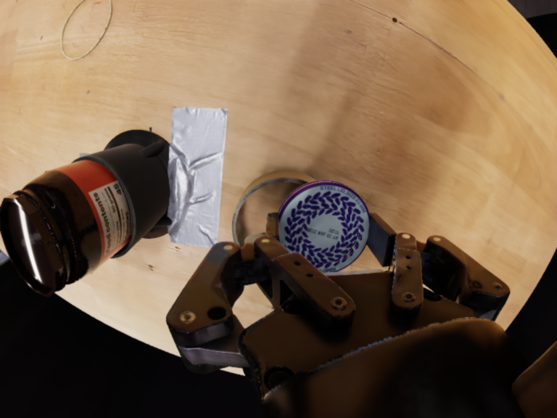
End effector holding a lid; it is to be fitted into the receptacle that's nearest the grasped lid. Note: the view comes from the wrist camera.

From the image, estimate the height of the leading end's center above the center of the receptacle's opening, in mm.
18.3

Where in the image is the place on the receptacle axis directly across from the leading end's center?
(284, 241)

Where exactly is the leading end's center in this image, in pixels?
(322, 227)

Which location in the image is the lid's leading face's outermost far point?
(328, 268)

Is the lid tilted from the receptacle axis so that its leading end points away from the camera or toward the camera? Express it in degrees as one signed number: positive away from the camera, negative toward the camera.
4

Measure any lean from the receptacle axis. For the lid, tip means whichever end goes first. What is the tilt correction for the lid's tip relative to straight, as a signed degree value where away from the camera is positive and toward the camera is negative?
-4°

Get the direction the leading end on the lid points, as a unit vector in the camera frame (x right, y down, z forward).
[-0.02, -0.24, 0.97]

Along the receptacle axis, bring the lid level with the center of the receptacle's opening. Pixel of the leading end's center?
(319, 218)

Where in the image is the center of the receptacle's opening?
(284, 231)

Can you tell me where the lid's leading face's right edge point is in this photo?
(367, 218)

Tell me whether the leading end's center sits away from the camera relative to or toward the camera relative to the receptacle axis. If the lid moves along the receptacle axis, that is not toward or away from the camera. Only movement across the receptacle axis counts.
Toward

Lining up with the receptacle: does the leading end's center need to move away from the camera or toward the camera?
Away

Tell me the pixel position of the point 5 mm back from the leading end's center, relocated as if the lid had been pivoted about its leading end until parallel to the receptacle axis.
(323, 230)

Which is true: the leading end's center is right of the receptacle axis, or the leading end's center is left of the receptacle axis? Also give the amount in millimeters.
27.9 mm right

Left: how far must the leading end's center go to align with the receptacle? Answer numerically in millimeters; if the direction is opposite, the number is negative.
27.9

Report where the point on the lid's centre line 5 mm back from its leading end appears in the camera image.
(324, 229)
